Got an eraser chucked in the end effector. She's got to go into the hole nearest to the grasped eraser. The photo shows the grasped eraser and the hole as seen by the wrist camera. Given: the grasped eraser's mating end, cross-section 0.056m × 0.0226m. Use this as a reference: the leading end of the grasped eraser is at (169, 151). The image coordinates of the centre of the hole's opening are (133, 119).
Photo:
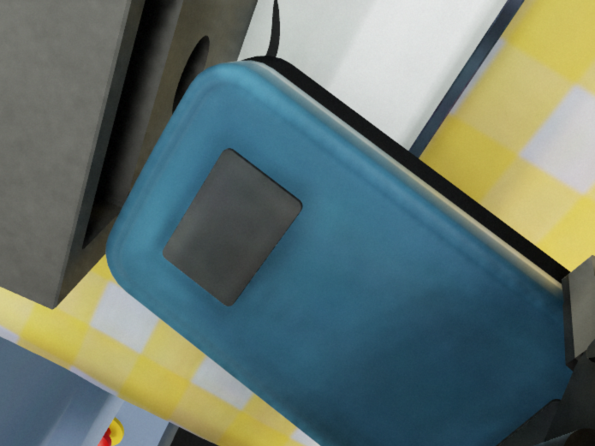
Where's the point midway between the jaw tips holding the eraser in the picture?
(498, 400)
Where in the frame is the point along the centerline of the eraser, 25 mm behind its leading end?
(263, 224)
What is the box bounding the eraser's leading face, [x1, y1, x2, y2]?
[97, 54, 242, 247]
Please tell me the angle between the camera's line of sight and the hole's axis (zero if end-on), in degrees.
74.5
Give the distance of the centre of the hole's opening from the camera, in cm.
13.8 cm
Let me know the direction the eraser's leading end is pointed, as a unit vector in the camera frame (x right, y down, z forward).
[-0.79, -0.61, 0.07]
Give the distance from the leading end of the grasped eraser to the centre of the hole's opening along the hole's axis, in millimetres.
10
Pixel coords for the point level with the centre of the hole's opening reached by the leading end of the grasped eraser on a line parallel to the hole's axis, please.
(127, 133)
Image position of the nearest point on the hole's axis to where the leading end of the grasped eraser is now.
(175, 137)
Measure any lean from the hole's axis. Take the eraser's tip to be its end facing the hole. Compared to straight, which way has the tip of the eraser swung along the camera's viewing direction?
Away from the camera
